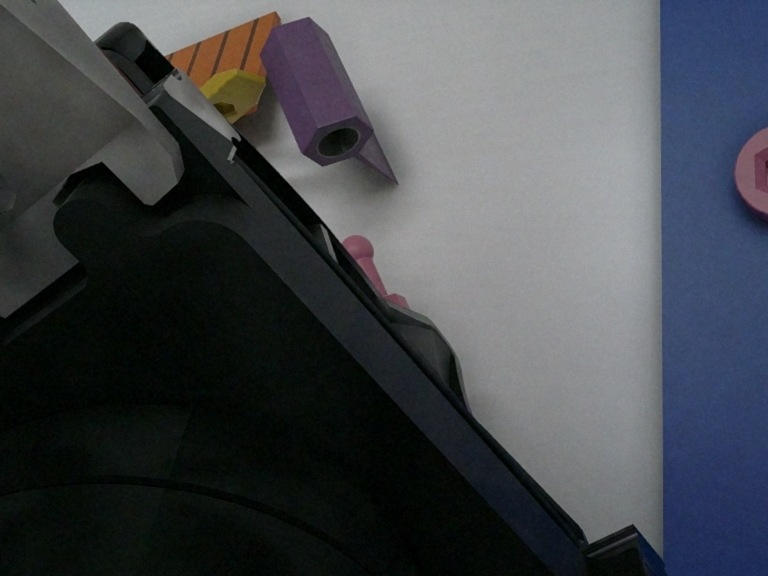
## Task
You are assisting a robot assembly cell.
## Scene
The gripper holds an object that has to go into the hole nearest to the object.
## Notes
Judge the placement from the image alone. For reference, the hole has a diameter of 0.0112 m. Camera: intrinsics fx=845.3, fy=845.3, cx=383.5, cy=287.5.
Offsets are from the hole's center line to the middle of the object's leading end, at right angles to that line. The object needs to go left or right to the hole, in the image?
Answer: Right
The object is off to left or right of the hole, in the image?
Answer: Left
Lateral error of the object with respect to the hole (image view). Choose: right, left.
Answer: Left
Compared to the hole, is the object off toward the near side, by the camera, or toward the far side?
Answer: Toward the far side, 5.2 mm.
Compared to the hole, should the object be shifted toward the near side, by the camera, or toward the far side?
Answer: Toward the near side, 5.2 mm.
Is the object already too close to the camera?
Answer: No
